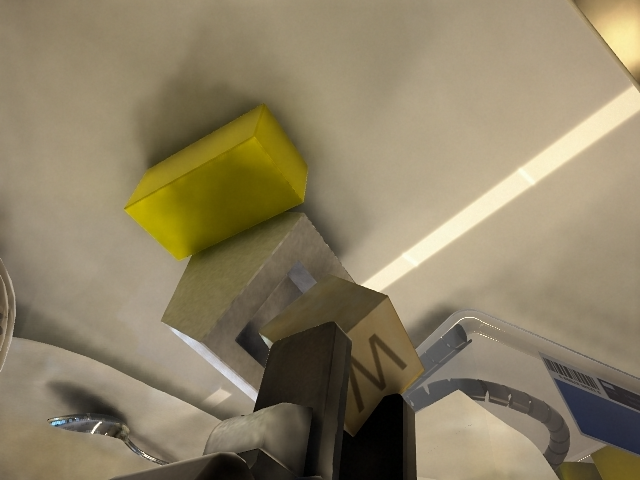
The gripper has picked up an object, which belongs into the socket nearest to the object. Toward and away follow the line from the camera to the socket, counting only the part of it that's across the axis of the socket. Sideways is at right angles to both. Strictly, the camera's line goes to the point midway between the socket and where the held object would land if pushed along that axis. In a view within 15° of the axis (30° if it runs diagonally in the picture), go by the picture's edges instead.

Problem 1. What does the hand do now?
Tilt the object's tail end 8° up in the image and 7° away from the camera, pivoting on its leading end. Turn it 9° counterclockwise, as seen from its tail end. Shift the object 3.1 mm away from the camera. Then slide it straight in.
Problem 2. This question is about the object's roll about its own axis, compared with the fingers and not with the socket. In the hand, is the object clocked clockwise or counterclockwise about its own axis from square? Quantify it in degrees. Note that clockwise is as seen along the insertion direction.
10° clockwise
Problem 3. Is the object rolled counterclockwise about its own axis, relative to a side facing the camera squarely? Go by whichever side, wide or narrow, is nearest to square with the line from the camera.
No
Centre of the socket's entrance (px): [296, 328]
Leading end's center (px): [314, 334]
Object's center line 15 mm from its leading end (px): [340, 351]
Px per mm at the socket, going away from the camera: 2.1
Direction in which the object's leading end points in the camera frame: [-0.53, -0.17, 0.83]
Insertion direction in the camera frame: [-0.66, -0.08, 0.75]
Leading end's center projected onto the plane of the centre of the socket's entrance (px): [290, 325]
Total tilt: 10°
